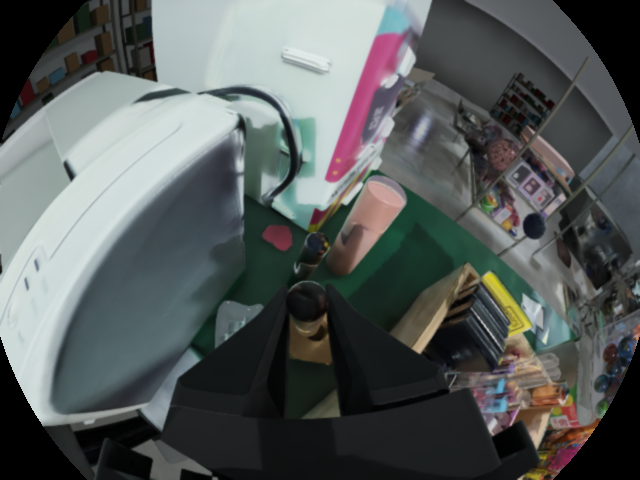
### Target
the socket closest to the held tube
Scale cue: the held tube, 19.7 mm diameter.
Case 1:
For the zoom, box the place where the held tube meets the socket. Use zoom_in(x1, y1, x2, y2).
zoom_in(260, 270, 360, 370)
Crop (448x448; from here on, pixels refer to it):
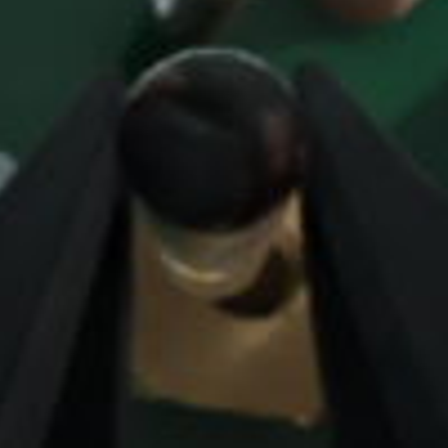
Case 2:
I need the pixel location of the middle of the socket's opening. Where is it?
(251,265)
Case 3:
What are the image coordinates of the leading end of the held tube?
(212,248)
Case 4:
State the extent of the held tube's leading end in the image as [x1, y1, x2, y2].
[161, 198, 264, 298]
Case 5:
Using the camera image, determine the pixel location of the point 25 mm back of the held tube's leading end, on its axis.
(212,231)
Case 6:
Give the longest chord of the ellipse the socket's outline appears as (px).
112
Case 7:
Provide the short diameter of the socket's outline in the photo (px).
107
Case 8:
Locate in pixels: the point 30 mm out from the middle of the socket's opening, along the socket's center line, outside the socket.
(282,241)
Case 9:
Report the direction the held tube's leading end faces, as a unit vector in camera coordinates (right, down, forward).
[-0.05, 0.47, 0.88]
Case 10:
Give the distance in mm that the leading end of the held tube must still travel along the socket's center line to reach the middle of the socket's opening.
Hard to tell when looking along the axis: roughly 2 to 25 mm. A side view would settle it.
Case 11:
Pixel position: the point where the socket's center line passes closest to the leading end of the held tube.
(272,248)
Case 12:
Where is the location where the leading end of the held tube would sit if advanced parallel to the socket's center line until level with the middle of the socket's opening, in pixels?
(197,264)
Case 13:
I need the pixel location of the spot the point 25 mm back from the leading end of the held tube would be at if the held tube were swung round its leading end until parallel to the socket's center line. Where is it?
(235,224)
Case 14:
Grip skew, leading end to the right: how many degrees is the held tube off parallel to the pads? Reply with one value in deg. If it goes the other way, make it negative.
-1
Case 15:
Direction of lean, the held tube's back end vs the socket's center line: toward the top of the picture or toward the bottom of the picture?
Down
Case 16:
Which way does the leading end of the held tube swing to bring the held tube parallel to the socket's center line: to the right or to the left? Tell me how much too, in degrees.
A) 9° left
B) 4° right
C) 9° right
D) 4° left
A
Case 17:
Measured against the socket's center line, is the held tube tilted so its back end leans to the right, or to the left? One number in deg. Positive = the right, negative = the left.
-9
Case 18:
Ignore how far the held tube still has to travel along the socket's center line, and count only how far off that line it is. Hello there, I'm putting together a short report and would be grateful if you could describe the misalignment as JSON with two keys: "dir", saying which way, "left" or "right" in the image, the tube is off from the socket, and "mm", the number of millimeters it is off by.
{"dir": "left", "mm": 11.8}
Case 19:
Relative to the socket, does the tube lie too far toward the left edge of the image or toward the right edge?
It lies too far toward the left edge.
